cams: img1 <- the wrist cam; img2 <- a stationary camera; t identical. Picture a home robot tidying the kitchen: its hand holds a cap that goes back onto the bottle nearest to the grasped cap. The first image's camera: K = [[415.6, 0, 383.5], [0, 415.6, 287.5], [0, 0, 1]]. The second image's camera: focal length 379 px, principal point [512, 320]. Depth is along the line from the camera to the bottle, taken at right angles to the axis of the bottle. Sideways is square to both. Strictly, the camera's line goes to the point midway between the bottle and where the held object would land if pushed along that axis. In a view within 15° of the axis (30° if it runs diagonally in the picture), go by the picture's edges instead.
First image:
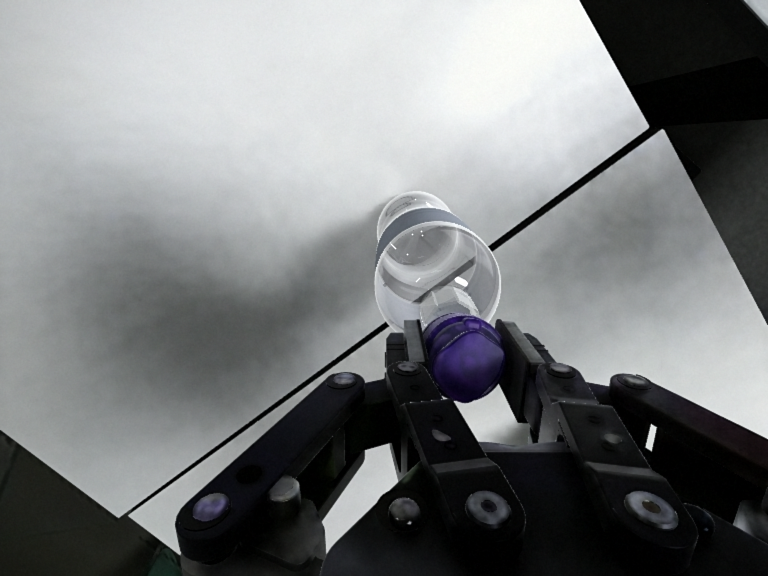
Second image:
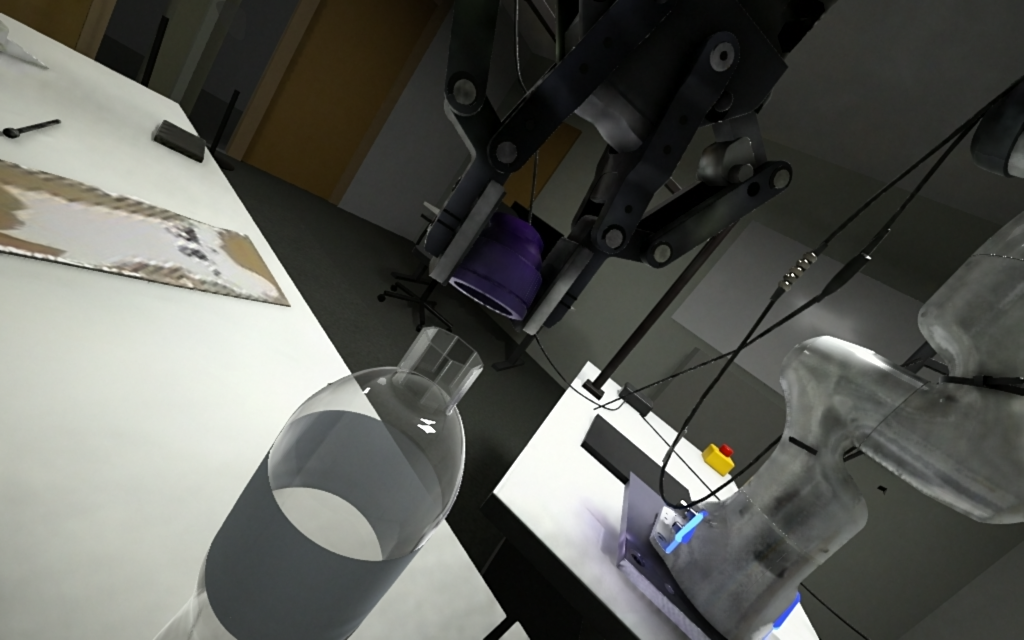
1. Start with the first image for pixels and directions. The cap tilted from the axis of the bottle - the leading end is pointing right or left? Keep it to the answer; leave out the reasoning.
left
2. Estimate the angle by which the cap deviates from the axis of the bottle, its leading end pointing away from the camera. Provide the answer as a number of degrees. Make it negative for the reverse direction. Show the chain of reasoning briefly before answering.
If it were straight, the cap would be seen about 30° from end-on
It's seen about 13° from end-on
Its back end leans 30 - 13 = 17° toward the camera, so its leading end points away from the camera
Final answer: 17
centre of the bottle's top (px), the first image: [452, 327]
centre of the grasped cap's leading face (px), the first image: [456, 352]
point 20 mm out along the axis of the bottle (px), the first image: [460, 348]
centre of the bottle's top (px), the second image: [454, 347]
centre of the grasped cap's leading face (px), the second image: [483, 299]
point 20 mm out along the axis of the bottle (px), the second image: [484, 304]
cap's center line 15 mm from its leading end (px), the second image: [503, 263]
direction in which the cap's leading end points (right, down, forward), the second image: [-0.48, 0.87, -0.11]
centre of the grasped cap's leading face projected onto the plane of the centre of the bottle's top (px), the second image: [450, 345]
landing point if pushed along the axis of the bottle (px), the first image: [448, 329]
